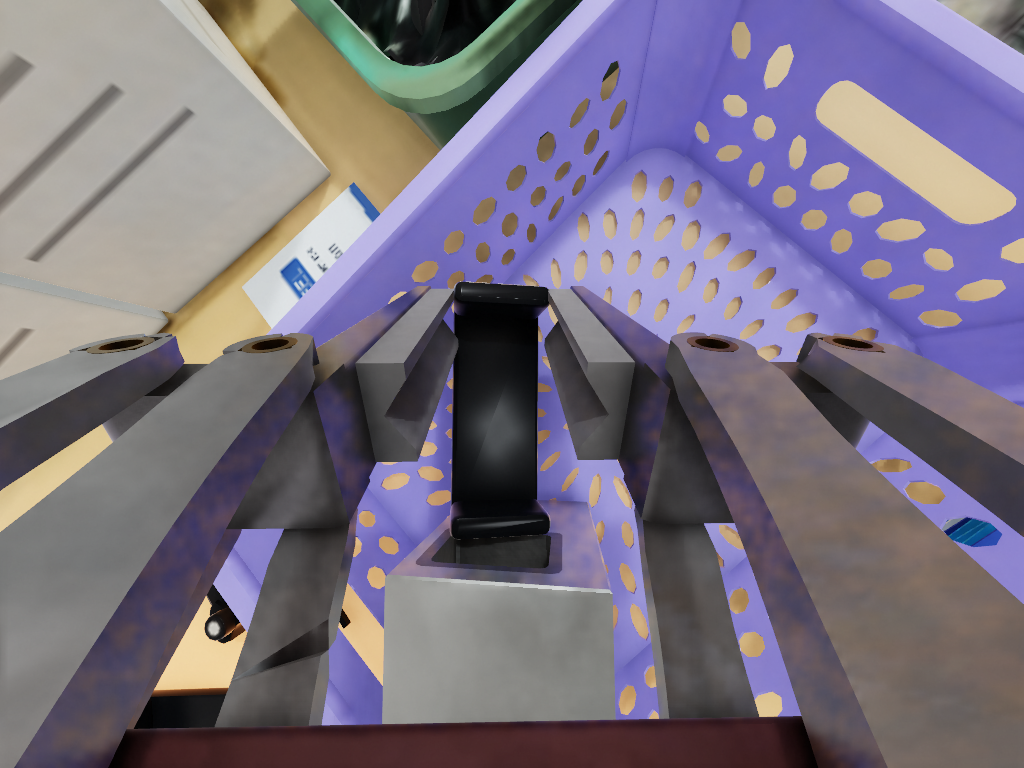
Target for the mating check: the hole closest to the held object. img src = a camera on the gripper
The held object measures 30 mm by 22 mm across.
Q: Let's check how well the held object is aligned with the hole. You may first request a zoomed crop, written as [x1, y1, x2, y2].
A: [270, 180, 680, 590]
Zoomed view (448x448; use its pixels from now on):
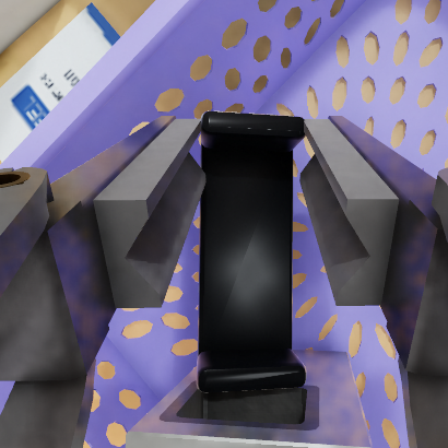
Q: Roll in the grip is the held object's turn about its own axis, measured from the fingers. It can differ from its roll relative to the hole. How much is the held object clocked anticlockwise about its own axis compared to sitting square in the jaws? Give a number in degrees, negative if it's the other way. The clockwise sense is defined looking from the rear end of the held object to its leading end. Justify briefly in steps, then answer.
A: Across its leading end, its midline runs from [197, 381] to [297, 375]
Square in the fingers, that would run from [197, 378] to [299, 378]
So it's rolled about 8° anticlockwise
Answer: 8
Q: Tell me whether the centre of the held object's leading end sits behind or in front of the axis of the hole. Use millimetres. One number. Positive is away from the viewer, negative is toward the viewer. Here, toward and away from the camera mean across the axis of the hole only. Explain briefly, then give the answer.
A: Leading end at [248, 378], hole at [246, 401]
Gap along the axis ≈ 1.3 mm
Pushed straight in, it lands at [248, 383]
Its miss has a component of 18.2 px away from the viewer
Scale that way ≈ 1.36 px/mm
Offset = 18.2 / 1.36 = 13.4 mm
Answer: 13.4
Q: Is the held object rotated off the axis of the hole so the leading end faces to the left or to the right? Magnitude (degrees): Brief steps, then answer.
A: Leading end at [248, 378]
50 mm back along its center line: [250, 208]
If it were straight, that would be at [248, 208]
The difference has a component of 1.9 px to the right
At about 3.32 px/mm, that's 1.9 / 3.32 = 0.6 mm
Its rear end leans asin(0.6 / 50) = 1° that way, so its leading end points to the left
Answer: Left, 1°
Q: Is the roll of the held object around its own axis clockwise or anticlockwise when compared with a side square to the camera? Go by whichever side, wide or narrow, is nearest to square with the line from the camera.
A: Anticlockwise
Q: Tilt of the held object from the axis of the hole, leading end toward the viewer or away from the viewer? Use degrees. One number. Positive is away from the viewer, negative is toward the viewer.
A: 1
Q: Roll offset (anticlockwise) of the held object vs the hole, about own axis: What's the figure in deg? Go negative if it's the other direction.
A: 17
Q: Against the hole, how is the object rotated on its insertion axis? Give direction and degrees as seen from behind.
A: Anticlockwise 17°
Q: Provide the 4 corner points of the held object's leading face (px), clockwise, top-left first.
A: [197, 368], [289, 364], [307, 389], [196, 396]
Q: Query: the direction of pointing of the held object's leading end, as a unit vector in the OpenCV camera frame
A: [-0.01, 1.00, -0.05]
